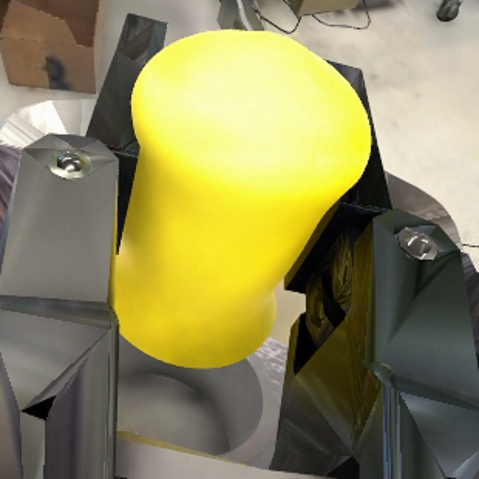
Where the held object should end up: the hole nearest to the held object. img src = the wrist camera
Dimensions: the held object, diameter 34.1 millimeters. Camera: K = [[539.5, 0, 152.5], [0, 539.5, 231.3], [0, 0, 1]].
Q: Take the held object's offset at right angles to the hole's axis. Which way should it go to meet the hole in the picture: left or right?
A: Right
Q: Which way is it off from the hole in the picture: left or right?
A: Left
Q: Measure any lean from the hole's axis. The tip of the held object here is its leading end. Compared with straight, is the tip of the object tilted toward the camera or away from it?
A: The tip is tilted 10° away from the camera.
